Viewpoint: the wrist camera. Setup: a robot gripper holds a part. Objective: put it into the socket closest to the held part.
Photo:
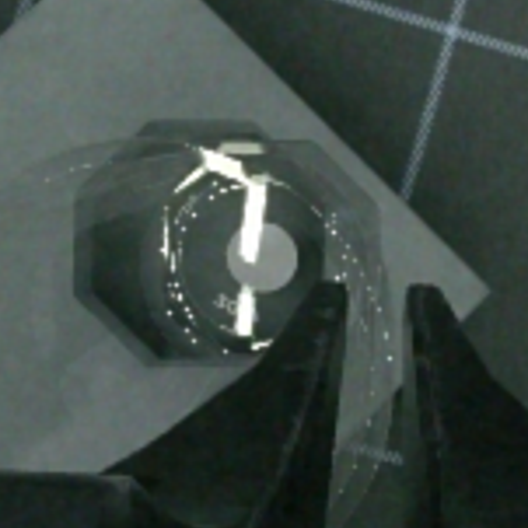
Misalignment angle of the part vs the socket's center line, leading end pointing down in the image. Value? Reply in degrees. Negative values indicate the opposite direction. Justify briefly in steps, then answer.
Leading end at (270, 249)
50 mm back along its center line: (198, 327)
If it were straight, that would be at (262, 244)
The difference has a component of 83.1 px down in the image
At about 6.62 px/mm, that's 83.1 / 6.62 = 12.6 mm
Its rear end leans asin(12.6 / 50) = 15° that way, so its leading end points up in the image
So: -15

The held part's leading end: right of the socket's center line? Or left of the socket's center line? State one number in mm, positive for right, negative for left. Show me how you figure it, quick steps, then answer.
Leading end at (270, 249), socket at (201, 242)
Gap along the axis ≈ 12.0 mm
Pushed straight in, it lands at (271, 250)
Its miss has a component of 70.5 px right
Scale that way ≈ 4.84 px/mm
Offset = 70.5 / 4.84 = 14.6 mm
So: +14.6

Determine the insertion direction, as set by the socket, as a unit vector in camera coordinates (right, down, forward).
[-0.12, 0.09, 0.99]

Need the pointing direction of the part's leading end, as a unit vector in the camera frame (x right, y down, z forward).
[0.07, -0.16, 0.98]
